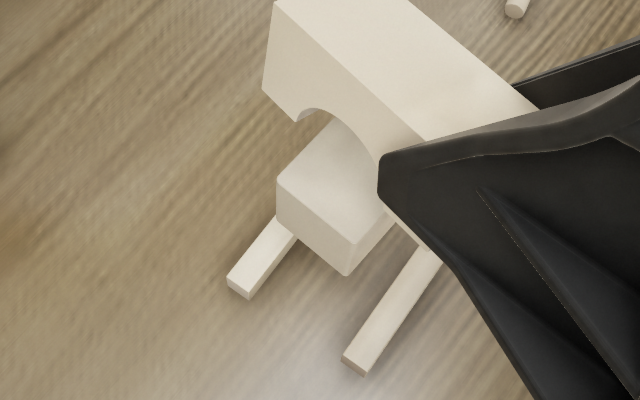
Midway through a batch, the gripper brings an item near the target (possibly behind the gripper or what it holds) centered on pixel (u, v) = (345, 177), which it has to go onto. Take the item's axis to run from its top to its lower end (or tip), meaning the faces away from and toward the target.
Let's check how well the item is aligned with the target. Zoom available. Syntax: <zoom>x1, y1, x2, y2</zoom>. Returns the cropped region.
<zoom>280, 0, 610, 330</zoom>
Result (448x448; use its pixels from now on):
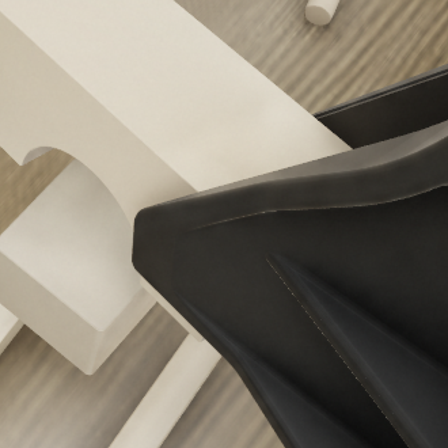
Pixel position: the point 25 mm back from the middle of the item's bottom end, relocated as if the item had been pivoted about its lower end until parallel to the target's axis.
(155, 121)
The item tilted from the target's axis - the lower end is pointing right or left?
left
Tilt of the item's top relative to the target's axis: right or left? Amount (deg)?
right, 3 degrees
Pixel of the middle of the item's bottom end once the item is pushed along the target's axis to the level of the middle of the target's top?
(120, 252)
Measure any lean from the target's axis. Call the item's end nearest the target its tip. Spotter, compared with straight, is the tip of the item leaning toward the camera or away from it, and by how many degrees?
Toward the camera, 14°
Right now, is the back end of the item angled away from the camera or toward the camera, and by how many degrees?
Away from the camera, 14 degrees
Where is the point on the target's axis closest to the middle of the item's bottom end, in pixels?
(101, 180)
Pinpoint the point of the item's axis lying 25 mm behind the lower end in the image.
(169, 96)
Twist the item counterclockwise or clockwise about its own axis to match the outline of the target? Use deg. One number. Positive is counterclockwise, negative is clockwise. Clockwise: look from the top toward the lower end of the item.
10
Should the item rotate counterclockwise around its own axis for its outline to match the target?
yes
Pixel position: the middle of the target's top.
(88, 241)
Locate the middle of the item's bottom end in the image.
(136, 192)
